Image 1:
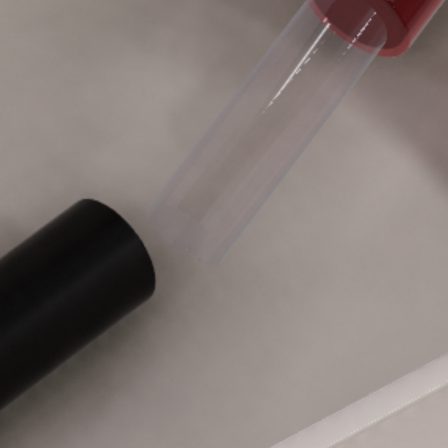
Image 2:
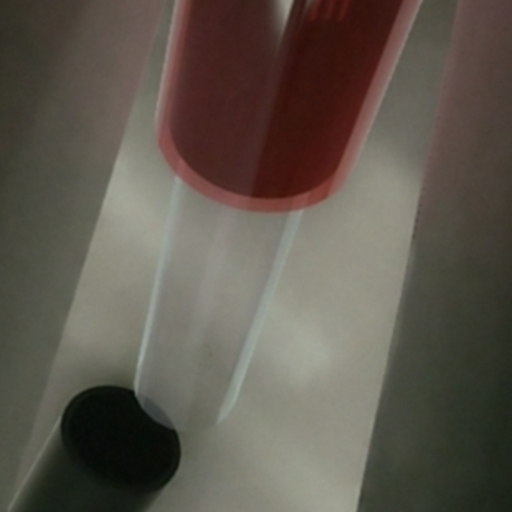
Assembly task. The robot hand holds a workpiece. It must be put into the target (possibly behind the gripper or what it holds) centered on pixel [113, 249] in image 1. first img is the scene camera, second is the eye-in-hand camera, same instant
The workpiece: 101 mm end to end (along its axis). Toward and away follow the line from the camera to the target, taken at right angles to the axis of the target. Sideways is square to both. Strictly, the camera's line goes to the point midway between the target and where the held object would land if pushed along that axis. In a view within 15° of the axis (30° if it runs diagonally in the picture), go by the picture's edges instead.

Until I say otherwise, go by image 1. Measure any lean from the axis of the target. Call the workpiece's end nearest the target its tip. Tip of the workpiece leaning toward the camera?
No

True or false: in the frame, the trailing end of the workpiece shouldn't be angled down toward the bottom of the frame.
False

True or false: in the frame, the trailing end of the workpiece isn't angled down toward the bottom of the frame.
True

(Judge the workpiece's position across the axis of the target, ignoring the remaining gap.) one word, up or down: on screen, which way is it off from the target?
down

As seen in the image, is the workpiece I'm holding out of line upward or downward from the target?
downward

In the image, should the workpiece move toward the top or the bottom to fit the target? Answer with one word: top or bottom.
top
